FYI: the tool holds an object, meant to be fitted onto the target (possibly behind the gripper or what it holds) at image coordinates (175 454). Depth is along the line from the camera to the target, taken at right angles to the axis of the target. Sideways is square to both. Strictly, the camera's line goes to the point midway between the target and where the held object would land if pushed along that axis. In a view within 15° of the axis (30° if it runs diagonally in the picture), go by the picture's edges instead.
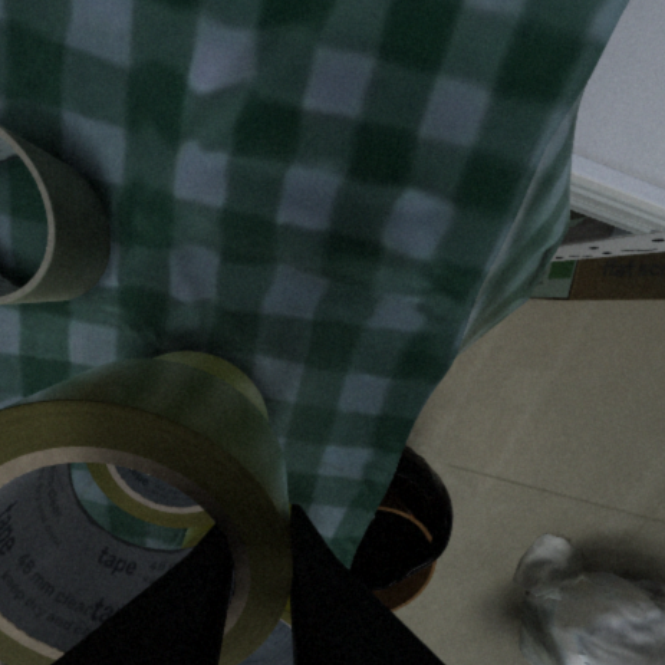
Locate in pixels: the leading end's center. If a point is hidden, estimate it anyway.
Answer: [160, 479]
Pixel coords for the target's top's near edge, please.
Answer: [220, 379]
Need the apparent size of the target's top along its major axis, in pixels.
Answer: 189 px
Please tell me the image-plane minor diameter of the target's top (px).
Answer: 159 px
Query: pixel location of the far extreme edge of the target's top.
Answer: [137, 519]
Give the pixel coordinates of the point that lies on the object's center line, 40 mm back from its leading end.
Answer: [111, 564]
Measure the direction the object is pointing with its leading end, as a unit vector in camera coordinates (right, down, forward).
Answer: [-0.01, -0.28, 0.96]
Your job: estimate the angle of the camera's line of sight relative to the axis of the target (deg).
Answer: 36.5°
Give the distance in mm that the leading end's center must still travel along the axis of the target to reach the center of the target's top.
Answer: 45.1 mm
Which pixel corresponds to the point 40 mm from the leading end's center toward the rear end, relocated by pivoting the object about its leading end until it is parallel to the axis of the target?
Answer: [111, 564]
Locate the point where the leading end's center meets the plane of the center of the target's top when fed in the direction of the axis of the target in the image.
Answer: [190, 430]
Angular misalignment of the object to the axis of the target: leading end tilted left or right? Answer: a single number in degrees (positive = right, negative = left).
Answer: -0.3
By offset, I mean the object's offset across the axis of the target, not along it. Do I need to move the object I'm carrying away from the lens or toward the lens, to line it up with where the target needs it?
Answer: I need to move it away from the lens.
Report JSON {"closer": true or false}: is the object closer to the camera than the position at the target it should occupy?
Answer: {"closer": true}
